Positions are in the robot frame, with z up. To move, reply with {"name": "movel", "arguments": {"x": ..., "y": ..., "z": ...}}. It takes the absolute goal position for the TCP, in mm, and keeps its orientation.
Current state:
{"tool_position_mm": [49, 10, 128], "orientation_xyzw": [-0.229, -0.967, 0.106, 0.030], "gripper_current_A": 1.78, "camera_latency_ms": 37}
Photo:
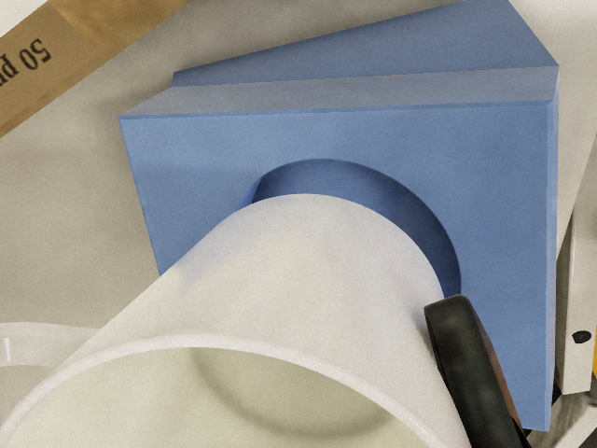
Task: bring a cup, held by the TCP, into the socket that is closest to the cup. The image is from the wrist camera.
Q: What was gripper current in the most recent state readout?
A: 1.78 A

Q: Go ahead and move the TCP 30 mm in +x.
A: {"name": "movel", "arguments": {"x": 79, "y": 10, "z": 128}}
